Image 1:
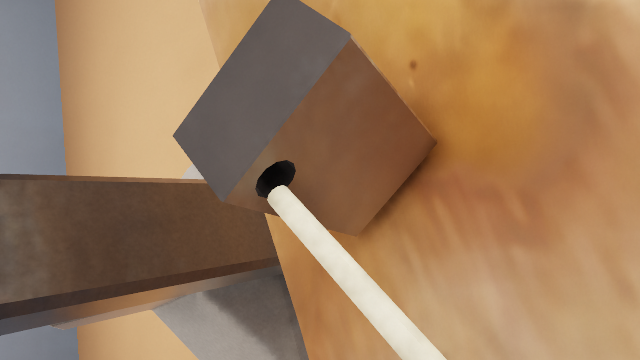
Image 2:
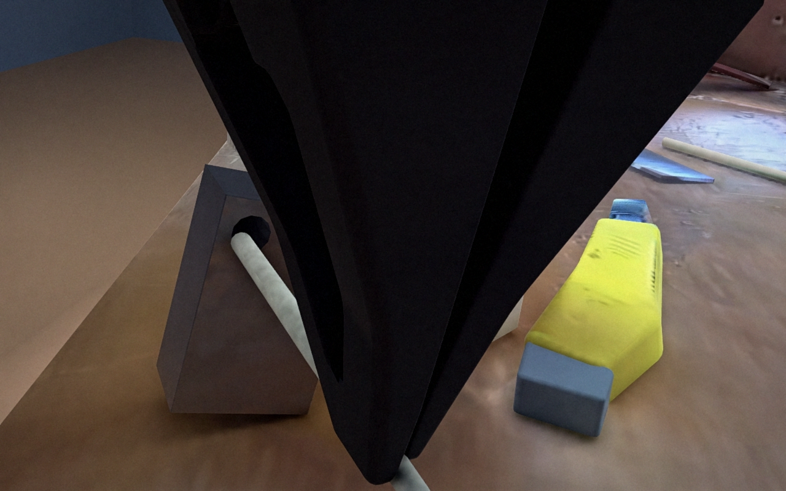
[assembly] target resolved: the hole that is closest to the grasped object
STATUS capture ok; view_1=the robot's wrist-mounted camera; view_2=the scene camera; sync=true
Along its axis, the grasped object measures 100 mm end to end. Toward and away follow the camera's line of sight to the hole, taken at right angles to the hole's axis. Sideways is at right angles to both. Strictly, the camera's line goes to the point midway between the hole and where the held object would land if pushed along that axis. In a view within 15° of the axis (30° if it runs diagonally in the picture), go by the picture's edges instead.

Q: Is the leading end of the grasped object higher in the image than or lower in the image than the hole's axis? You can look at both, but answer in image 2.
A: Lower
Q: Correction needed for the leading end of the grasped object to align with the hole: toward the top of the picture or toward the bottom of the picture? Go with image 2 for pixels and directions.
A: Up
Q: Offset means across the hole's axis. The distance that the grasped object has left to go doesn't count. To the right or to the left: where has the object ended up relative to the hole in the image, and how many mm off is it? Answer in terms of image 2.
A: To the left, 3 mm
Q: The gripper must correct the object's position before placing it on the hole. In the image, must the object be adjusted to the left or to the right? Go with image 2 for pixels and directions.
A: To the right
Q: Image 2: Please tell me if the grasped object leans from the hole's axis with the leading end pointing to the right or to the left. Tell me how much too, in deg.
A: Left, 1 degree
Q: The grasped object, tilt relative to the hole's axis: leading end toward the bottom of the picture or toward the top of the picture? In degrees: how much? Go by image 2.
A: 0 degrees
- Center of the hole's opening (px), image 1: [276, 179]
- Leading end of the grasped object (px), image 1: [277, 194]
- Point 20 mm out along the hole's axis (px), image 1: [340, 251]
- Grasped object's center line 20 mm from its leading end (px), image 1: [341, 266]
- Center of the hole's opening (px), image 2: [251, 234]
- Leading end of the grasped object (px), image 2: [240, 241]
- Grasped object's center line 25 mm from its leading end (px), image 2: [274, 290]
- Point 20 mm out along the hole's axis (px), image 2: [276, 271]
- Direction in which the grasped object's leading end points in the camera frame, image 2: [-0.43, -0.39, 0.81]
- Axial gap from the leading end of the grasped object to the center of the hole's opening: 1 mm
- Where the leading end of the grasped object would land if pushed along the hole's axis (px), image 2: [239, 239]
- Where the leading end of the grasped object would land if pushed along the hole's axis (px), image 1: [273, 190]
